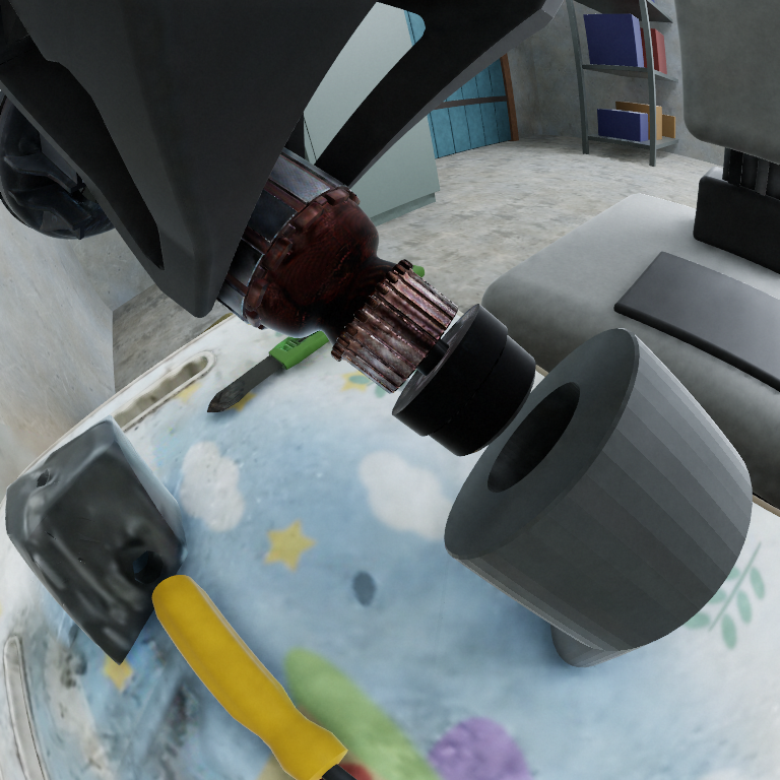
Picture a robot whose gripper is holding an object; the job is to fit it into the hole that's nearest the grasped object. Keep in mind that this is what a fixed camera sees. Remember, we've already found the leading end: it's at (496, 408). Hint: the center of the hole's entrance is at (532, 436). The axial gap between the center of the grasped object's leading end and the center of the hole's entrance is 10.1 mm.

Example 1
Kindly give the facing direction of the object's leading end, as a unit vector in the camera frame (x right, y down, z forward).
[0.79, 0.60, 0.08]
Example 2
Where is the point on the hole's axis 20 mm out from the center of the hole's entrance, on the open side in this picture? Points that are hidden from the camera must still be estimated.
(461, 378)
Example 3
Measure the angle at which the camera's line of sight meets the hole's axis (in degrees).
73°
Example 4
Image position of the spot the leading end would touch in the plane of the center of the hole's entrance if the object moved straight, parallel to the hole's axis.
(531, 436)
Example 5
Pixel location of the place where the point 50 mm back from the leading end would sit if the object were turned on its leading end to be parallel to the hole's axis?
(317, 269)
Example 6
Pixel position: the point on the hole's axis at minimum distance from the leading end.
(497, 407)
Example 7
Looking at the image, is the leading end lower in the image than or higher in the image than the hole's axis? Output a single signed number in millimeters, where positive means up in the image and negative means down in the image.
-0.3
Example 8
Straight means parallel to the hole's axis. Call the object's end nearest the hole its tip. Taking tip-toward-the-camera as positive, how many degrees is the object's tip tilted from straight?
-9 degrees
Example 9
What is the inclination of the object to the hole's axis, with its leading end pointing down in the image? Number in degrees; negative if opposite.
0
